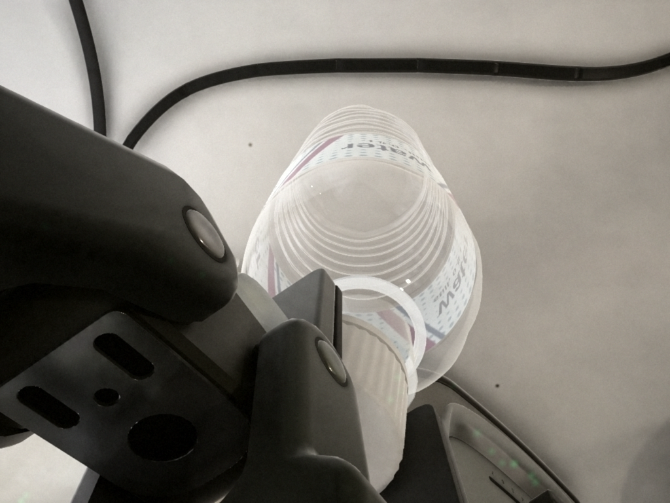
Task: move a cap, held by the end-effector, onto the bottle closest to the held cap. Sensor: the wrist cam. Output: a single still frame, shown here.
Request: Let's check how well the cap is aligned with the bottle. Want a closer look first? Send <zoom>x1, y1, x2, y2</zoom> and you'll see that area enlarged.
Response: <zoom>170, 173, 500, 503</zoom>
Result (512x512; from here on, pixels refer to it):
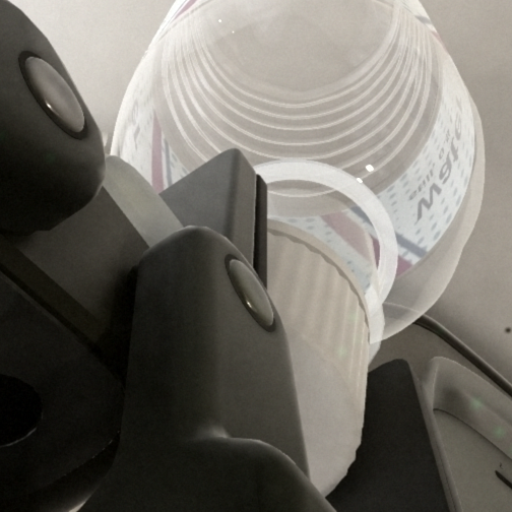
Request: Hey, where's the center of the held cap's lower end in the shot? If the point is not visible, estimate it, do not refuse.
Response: [251, 322]
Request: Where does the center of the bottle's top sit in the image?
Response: [292, 322]
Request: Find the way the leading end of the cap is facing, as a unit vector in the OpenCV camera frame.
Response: [0.14, -0.35, 0.93]
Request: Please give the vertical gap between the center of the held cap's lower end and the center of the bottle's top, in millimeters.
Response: 3.9
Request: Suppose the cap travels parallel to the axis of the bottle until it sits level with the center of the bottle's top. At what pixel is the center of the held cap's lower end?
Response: [253, 304]
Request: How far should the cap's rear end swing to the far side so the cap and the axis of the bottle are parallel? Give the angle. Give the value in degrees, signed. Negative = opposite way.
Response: -1
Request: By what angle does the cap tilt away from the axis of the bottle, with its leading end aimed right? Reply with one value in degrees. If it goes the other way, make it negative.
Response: 6
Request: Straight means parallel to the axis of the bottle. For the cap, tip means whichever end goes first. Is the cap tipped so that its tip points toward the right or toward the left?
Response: Its tip points toward the right.
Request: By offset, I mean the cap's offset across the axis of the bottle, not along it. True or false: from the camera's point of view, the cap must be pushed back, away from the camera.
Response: True
